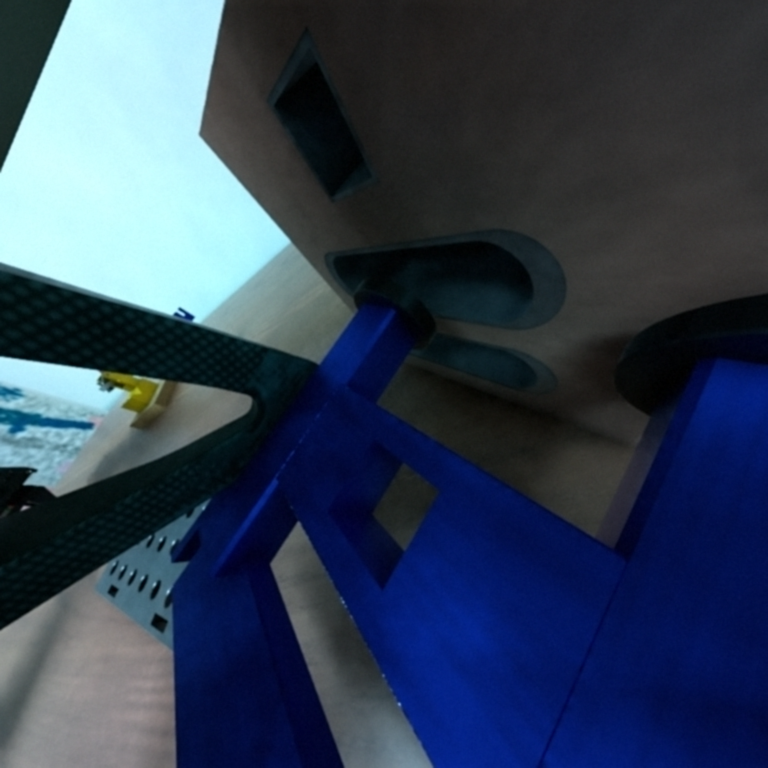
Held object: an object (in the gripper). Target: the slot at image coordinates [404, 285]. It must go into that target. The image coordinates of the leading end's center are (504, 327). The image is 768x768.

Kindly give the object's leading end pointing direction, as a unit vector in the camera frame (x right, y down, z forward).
[0.55, -0.83, 0.13]
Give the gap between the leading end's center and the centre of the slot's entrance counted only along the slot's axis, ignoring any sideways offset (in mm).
16 mm
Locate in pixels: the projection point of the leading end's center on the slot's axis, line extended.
(377, 321)
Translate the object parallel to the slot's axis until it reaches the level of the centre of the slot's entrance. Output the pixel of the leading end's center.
(546, 260)
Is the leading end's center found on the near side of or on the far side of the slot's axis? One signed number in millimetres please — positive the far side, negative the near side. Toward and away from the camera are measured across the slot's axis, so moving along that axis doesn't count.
-34
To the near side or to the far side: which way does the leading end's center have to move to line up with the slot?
Far side
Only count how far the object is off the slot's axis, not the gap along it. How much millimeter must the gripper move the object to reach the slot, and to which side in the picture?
24 mm to the left
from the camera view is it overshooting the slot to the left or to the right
to the right
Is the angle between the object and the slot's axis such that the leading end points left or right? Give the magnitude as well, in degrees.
Left, 1 degree
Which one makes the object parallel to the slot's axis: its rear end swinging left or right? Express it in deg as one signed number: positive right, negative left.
-1
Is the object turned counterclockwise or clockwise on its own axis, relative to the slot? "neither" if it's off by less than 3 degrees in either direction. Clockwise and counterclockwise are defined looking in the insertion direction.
neither
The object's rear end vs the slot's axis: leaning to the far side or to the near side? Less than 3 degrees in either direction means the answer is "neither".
neither
